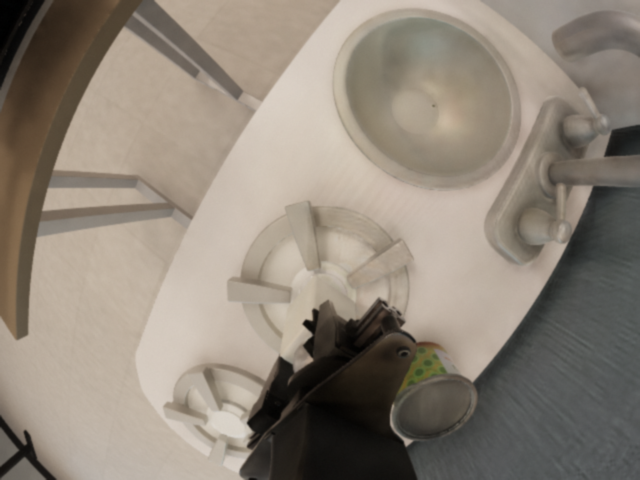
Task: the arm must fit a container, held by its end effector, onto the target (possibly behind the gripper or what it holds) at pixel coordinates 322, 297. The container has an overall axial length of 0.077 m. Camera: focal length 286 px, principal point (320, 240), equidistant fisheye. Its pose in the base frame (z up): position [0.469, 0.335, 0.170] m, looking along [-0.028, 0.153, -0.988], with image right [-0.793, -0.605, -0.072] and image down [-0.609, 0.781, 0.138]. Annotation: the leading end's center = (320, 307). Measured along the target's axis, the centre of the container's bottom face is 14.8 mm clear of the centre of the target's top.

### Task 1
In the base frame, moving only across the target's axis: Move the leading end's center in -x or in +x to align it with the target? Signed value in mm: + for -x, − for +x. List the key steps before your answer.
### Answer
Move right ≈ 0.2 mm, along [-0.89, -0.46, 0.00]
Move away from the camera ≈ -2.4 mm, along [-0.46, 0.89, 0.00]
x: 0.2 × -0.89 + -2.4 × -0.46 = 0.9 mm
Final answer: -0.9
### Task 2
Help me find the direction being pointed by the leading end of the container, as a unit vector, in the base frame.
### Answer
[0.08, -0.03, -1.00]
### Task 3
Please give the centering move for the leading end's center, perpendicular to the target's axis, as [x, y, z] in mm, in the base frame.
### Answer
[0.9, -2.2, 0.0]
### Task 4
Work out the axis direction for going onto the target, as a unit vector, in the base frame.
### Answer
[0.00, 0.00, -1.00]
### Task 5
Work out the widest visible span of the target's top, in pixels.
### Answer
49 px
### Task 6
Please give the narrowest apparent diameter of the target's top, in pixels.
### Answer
46 px
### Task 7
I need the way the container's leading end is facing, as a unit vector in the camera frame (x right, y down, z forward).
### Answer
[0.02, -0.21, 0.98]
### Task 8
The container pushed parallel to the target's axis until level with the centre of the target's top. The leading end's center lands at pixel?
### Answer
(321, 300)
